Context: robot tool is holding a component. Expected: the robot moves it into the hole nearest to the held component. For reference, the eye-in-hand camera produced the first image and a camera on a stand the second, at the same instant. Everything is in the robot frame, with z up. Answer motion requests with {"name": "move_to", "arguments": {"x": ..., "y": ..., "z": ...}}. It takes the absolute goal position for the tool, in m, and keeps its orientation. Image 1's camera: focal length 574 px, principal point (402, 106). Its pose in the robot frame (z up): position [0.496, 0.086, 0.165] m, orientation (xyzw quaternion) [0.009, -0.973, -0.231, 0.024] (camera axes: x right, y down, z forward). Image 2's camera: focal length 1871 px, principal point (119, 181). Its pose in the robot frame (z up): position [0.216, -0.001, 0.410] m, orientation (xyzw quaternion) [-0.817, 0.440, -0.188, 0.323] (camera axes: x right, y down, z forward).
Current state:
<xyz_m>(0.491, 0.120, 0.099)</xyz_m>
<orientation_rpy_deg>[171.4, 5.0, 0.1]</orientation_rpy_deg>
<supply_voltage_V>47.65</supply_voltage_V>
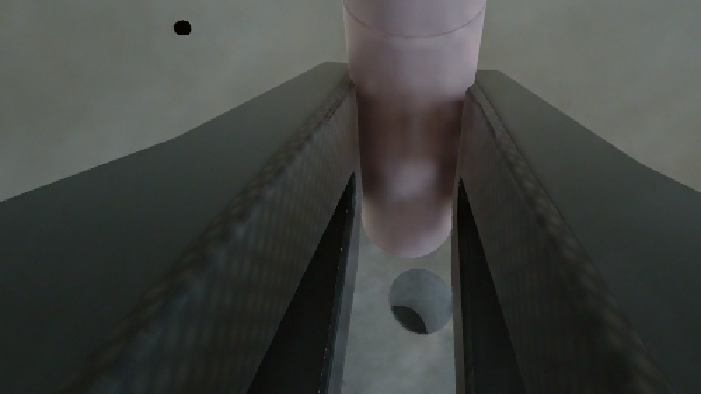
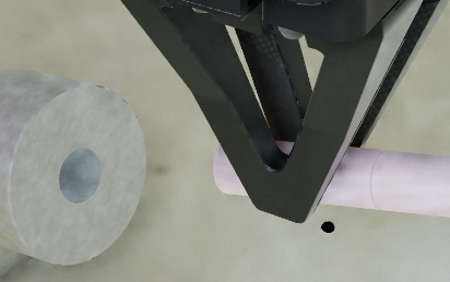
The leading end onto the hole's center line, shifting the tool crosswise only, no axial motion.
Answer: {"name": "move_to", "arguments": {"x": 0.479, "y": 0.120, "z": 0.095}}
